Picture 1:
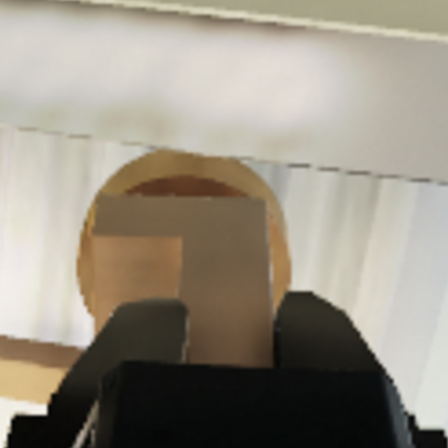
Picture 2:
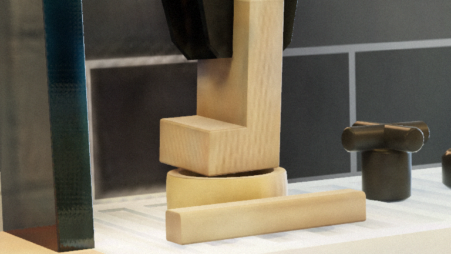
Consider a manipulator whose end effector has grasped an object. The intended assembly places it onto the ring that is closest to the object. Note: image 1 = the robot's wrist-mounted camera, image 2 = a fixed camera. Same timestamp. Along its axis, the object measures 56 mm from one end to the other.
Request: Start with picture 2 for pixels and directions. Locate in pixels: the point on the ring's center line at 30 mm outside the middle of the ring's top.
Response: [224, 82]
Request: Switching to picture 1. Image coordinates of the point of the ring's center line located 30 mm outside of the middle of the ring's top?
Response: [179, 358]
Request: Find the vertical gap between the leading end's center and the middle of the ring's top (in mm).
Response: 2.2 mm
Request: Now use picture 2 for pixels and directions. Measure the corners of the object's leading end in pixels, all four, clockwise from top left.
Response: [158, 162], [228, 153], [279, 167], [208, 177]
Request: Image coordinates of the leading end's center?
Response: [219, 165]
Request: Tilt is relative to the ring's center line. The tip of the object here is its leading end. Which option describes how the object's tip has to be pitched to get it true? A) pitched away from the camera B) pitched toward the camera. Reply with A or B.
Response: B
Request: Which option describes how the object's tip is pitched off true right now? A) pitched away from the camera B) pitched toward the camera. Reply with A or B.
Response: A
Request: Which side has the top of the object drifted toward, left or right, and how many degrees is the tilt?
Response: Right, 2.7°
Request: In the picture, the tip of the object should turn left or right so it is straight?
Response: right
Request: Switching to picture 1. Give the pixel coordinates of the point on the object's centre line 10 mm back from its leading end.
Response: [179, 292]
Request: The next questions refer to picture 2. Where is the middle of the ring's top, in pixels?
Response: [226, 172]
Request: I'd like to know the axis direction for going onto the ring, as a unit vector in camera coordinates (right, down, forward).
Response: [0.03, 1.00, 0.10]
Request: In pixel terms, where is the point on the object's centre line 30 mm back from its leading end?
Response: [220, 75]
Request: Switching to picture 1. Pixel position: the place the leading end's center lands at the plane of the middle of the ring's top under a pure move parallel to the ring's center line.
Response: [181, 257]
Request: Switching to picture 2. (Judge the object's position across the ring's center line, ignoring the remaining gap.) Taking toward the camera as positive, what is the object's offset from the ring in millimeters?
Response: -2.5 mm
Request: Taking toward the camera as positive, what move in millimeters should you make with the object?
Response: 2.5 mm
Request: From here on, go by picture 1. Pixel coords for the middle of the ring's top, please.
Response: [183, 274]
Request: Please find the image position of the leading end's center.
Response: [181, 263]
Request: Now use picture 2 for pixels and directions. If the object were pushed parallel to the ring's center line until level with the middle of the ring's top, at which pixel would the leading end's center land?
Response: [219, 171]
